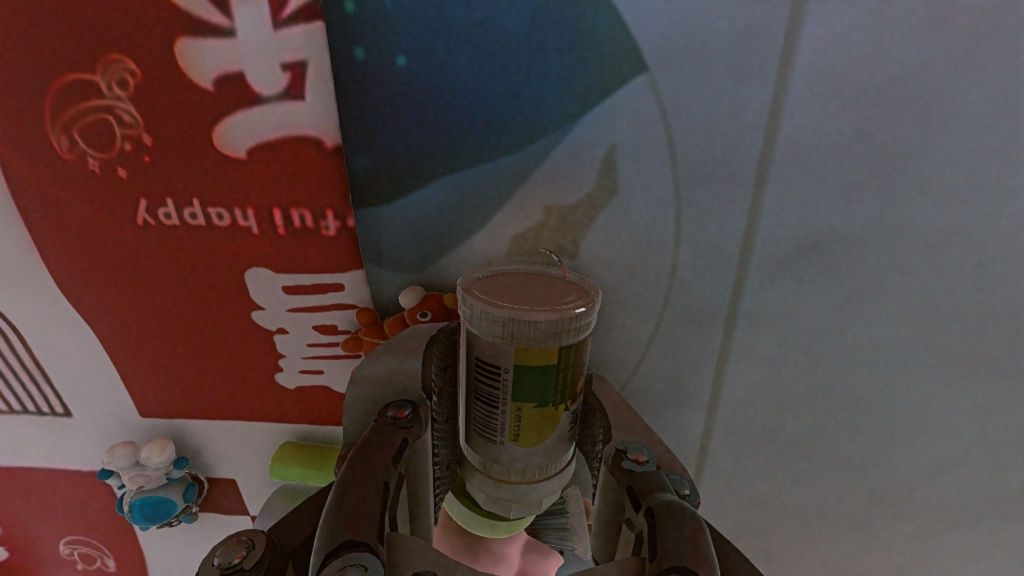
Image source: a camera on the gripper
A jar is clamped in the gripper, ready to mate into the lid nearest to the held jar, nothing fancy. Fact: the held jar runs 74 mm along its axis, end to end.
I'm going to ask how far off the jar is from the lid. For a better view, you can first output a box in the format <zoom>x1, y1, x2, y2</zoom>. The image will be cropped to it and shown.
<zoom>300, 96, 780, 576</zoom>
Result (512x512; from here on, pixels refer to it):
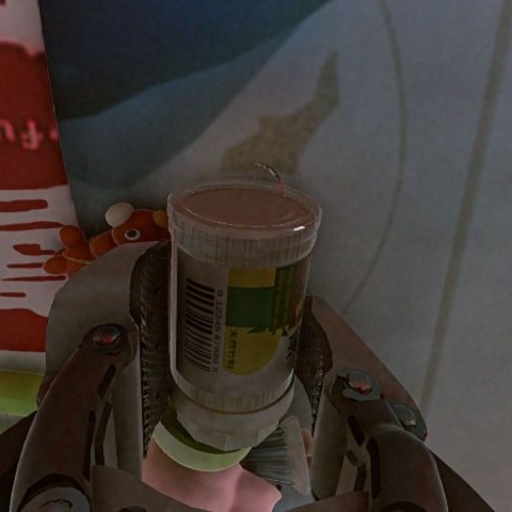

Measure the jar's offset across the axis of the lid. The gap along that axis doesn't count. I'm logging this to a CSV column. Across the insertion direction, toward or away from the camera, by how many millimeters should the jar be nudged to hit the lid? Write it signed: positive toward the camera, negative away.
-4.3

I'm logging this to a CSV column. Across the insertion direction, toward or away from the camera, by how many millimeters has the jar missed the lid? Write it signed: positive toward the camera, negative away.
4.3

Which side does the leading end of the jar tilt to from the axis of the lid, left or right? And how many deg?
13° right

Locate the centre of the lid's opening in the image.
(209, 394)

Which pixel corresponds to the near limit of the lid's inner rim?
(189, 439)

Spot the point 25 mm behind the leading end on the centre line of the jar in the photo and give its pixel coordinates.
(233, 341)

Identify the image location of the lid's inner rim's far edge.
(224, 360)

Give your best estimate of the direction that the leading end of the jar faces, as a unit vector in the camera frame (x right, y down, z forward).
[-0.06, 0.93, 0.35]

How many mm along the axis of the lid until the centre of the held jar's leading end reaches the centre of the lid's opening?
6.6 mm

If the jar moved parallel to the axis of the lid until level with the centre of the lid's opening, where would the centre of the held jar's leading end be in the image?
(222, 412)

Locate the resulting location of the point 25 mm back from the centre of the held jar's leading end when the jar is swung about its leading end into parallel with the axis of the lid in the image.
(250, 345)
